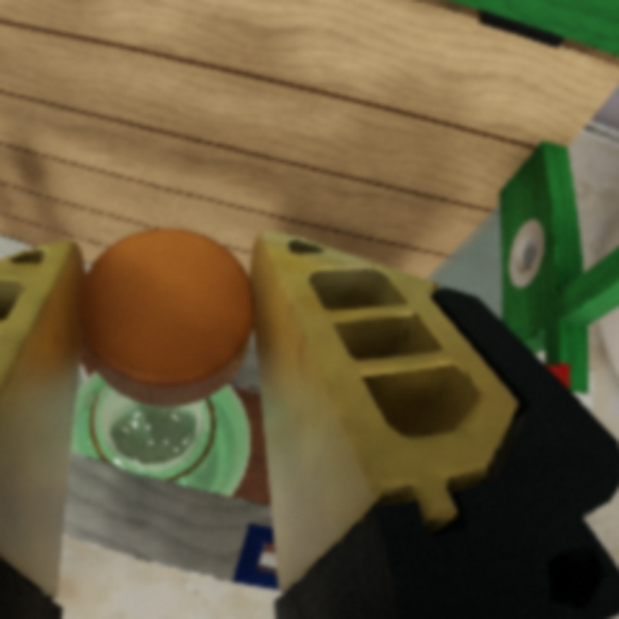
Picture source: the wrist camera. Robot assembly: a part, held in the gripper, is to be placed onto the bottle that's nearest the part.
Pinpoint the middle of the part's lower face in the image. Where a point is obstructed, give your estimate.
[167, 329]

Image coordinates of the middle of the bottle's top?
[151, 416]

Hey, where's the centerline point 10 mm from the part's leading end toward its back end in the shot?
[166, 305]

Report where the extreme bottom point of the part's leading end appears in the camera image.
[166, 407]

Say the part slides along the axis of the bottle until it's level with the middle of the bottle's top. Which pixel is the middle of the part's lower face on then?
[166, 361]

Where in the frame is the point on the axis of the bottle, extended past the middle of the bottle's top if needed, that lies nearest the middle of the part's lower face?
[148, 398]

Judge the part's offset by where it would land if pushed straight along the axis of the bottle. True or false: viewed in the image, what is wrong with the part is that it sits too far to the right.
True

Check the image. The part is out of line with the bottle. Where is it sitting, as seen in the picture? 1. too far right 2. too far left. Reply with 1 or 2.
1

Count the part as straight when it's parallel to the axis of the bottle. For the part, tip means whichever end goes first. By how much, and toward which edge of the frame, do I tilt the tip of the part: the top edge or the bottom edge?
7° toward the top edge

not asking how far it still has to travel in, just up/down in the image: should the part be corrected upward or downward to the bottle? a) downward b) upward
a

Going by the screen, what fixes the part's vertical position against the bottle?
Bring it lower

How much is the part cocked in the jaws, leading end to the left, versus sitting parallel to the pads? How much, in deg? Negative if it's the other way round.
1
